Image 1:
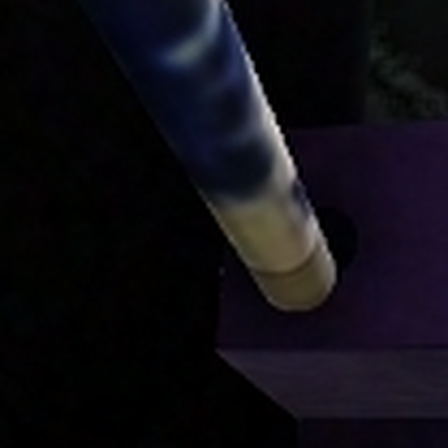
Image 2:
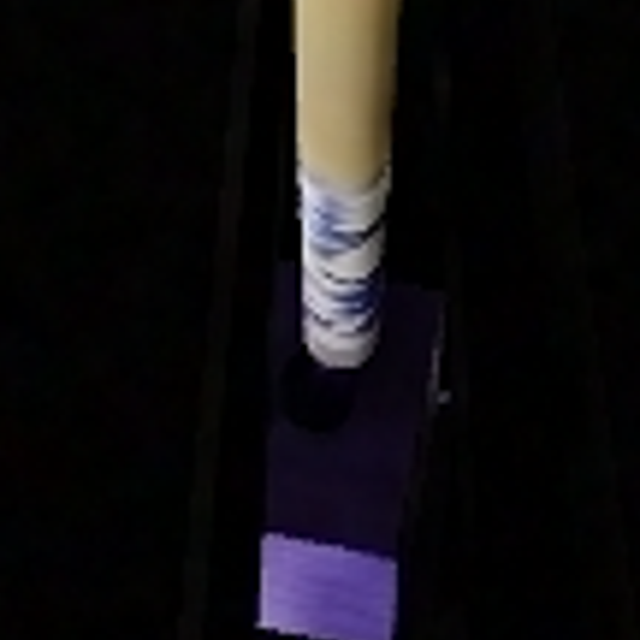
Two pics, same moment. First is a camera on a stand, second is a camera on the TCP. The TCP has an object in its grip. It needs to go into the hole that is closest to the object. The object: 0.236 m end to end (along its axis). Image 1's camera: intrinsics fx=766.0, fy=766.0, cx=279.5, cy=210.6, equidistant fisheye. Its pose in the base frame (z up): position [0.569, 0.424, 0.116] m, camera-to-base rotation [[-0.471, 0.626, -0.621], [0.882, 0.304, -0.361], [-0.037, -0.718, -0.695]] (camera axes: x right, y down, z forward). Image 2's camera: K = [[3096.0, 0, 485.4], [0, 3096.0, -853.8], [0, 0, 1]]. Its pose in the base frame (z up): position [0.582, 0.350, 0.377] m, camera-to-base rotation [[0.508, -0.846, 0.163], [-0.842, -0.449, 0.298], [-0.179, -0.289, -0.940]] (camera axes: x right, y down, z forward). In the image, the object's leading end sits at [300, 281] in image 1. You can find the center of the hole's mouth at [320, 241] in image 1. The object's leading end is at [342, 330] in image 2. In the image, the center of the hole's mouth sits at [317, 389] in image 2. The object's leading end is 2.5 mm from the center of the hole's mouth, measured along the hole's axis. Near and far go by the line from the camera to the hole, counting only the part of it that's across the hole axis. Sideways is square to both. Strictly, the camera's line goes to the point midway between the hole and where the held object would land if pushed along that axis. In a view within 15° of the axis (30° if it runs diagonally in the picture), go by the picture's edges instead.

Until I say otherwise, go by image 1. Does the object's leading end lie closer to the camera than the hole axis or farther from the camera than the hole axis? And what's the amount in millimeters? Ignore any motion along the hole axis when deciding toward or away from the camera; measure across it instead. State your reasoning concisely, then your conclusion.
Image 1: leading end at [300, 281], hole at [320, 241]
Image 2: leading end at [342, 330], hole at [317, 389]
Let g be the gap along the axis, d the offset away from image 1's camera, and s the offset to the right in image 1
s ≈ -3.6 mm
In image 1 it looks -2.9 mm out along the axis: 0.42 g + 0.91 d + 0.05 s = -2.9
In image 2 it looks 5.3 mm out along the axis: 0.26 g - 0.94 d - 0.22 s = 5.3
Solving: g = 2.4 mm, d = -4.1 mm
=> Closer, 4.1 mm
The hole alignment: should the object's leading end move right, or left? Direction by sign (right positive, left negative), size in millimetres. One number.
3.6
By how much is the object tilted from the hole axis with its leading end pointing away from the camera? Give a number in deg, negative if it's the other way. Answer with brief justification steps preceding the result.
Leading end at [300, 281]
20 mm back along its center line: [245, 174]
If it were straight, that would be at [249, 193]
The difference has a component of 19.1 px farther from the camera
At about 11.25 px/mm, that's 19.1 / 11.25 = 1.7 mm
Its tail end leans asin(1.7 / 20) = 5° that way, so its leading end points closer to the camera
=> -5
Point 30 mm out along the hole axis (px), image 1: [246, 78]
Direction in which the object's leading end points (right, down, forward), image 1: [0.24, 0.49, 0.84]
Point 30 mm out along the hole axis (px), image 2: [314, 298]
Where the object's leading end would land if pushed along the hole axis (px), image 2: [342, 337]
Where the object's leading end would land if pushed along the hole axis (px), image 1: [305, 289]
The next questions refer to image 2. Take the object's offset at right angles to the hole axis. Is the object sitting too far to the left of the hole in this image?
No
